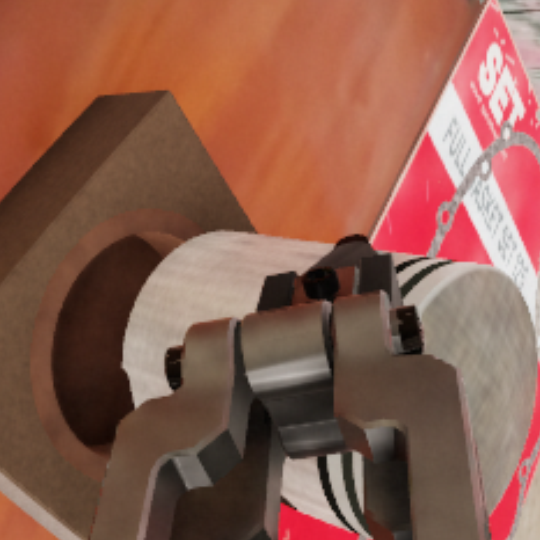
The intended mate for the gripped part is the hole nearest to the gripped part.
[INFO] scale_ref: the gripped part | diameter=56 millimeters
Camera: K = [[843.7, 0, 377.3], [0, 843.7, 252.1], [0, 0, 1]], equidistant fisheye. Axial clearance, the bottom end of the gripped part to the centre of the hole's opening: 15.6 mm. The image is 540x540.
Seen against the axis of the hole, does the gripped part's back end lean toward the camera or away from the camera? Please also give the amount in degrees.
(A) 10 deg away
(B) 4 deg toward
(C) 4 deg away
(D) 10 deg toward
B
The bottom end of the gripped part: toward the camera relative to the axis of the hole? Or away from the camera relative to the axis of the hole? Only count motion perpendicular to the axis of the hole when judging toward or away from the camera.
away
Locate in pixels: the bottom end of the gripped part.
(219, 348)
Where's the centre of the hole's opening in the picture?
(147, 349)
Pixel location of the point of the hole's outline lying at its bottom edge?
(124, 463)
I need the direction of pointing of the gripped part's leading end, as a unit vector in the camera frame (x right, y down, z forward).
[-0.78, -0.10, 0.61]
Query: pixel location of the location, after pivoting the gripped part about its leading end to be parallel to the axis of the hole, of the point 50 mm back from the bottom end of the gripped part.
(397, 384)
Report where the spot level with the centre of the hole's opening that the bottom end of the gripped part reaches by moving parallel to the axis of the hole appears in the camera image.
(175, 339)
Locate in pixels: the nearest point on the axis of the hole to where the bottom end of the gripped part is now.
(191, 360)
